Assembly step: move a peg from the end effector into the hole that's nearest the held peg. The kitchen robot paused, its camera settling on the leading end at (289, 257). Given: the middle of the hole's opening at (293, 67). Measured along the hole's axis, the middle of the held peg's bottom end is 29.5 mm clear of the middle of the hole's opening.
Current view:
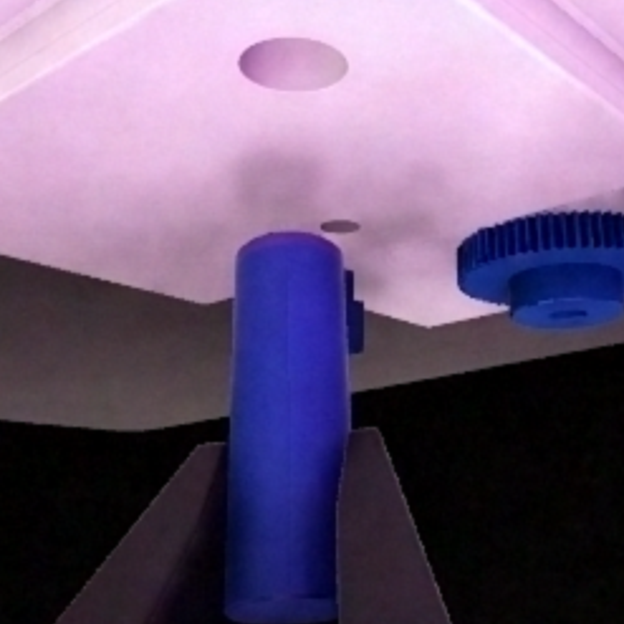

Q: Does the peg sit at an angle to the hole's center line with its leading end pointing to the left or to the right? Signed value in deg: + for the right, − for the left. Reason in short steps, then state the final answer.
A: Leading end at (289, 257)
30 mm back along its center line: (290, 454)
If it were straight, that would be at (285, 466)
The difference has a component of 5.3 px to the right
At about 7.51 px/mm, that's 5.3 / 7.51 = 0.7 mm
Its back end leans asin(0.7 / 30) = 1° that way, so its leading end points to the left
Answer: -1
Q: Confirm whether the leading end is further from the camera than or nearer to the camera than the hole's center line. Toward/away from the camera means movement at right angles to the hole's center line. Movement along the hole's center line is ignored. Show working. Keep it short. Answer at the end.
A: Leading end at (289, 257), hole at (293, 67)
Gap along the axis ≈ 29.5 mm
Pushed straight in, it lands at (293, 82)
Its miss has a component of 15.7 px further from the camera
Scale that way ≈ 3.14 px/mm
Offset = 15.7 / 3.14 = 5.0 mm
Answer: Further
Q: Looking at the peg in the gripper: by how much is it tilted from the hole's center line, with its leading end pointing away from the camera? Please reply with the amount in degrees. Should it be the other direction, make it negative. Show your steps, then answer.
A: If it were straight, the peg would be seen about 72° from end-on
It's seen about 59° from end-on
Its back end leans 72 - 59 = 13° nearer to the camera, so its leading end points further from the camera
Answer: 13
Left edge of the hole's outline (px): (238, 65)
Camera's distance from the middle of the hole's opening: 14.5 cm
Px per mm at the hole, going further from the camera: 3.2
